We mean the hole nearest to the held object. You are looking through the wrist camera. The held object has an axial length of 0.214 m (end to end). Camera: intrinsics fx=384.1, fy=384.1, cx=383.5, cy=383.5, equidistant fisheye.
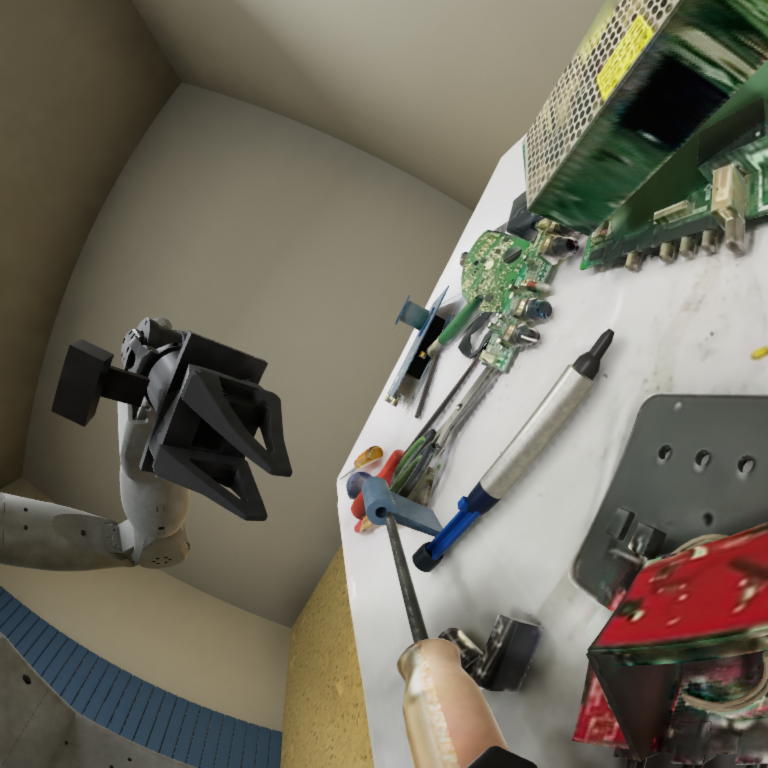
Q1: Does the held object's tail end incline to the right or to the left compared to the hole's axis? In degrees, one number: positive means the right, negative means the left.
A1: 0
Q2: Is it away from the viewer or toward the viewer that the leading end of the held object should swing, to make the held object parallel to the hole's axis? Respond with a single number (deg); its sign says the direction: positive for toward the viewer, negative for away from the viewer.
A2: +1
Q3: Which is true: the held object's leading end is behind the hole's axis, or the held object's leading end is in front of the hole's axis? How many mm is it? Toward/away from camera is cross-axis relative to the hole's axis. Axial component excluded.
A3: Behind, 1.9 mm
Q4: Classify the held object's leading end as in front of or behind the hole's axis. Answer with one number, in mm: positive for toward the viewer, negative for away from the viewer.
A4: -1.9
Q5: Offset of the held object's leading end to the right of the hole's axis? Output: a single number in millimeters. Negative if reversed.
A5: +4.1
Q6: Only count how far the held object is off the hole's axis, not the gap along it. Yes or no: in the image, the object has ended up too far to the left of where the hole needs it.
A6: No
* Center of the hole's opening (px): (381, 512)
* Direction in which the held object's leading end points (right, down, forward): [-0.11, -0.12, 0.99]
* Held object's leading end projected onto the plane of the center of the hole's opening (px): (388, 513)
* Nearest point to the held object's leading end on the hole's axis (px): (381, 512)
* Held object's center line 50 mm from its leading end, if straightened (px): (401, 555)
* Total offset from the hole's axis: 4.5 mm
